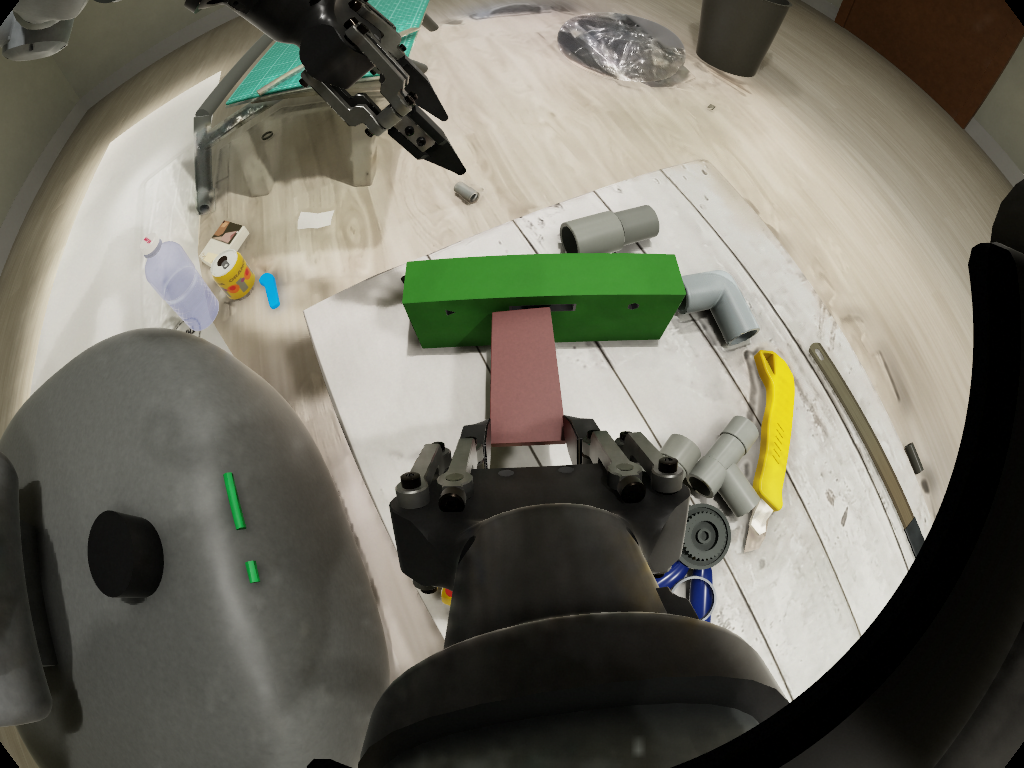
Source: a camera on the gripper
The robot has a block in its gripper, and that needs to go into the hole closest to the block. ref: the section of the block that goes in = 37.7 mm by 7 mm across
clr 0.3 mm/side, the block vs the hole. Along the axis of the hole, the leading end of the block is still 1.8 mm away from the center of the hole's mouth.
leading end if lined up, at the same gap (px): [543, 310]
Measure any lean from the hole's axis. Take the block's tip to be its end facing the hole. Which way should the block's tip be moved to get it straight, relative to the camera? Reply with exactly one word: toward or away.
toward
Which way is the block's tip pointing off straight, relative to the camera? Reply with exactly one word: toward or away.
away
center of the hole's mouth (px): [542, 308]
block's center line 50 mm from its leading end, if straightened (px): [525, 386]
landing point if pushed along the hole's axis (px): [521, 309]
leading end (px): [521, 311]
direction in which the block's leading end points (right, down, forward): [-0.03, -0.91, 0.40]
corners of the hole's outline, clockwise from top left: [511, 306], [573, 304], [572, 310], [512, 312]
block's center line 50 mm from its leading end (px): [525, 385]
